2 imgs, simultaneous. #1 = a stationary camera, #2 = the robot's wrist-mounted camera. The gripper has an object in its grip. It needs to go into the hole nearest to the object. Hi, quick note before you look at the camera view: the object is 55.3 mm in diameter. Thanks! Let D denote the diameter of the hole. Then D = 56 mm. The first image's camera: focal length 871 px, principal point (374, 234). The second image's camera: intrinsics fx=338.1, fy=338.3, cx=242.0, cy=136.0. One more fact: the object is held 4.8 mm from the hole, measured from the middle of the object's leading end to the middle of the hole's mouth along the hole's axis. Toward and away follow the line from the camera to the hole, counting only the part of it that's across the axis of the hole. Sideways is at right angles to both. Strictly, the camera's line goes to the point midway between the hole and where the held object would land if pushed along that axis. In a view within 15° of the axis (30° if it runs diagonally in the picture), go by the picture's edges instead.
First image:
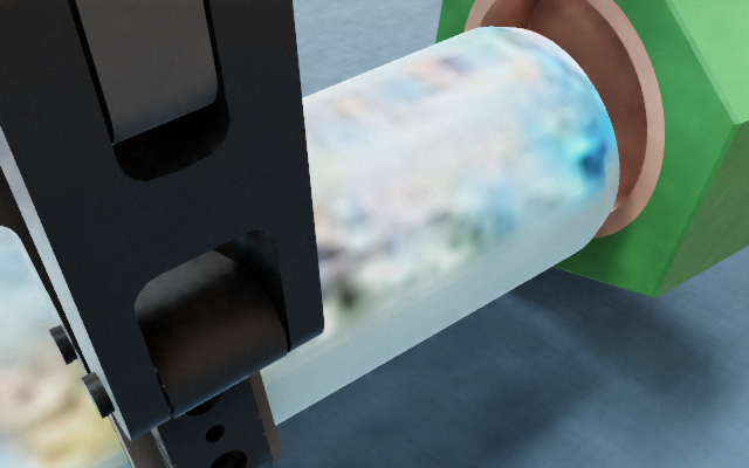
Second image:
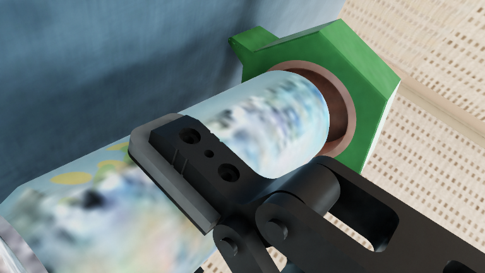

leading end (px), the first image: (537, 134)
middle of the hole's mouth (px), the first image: (549, 106)
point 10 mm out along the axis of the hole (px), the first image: (517, 118)
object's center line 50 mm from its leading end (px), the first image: (357, 222)
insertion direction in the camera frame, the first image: [0.82, -0.35, 0.45]
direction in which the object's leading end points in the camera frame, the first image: [0.82, -0.41, 0.40]
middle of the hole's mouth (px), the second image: (300, 114)
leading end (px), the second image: (289, 113)
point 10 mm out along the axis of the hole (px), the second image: (293, 121)
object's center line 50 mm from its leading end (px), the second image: (237, 149)
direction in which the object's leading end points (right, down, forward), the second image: [0.59, -0.38, 0.71]
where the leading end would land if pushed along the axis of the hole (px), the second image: (292, 110)
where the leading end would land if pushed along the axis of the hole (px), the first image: (552, 128)
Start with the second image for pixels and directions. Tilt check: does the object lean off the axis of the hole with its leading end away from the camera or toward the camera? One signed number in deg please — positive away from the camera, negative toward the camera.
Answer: -1
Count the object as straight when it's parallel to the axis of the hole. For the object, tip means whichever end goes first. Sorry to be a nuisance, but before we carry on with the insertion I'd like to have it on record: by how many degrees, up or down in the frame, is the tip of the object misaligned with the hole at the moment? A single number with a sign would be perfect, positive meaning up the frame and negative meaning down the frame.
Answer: -5°
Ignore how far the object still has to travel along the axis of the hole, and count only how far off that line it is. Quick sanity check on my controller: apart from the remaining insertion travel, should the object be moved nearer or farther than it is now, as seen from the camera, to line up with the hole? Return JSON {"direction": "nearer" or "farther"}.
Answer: {"direction": "nearer"}
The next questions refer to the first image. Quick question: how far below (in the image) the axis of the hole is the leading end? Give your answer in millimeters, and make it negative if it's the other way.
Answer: 5.0
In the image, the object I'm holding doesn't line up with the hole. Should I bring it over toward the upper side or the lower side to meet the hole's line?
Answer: upper
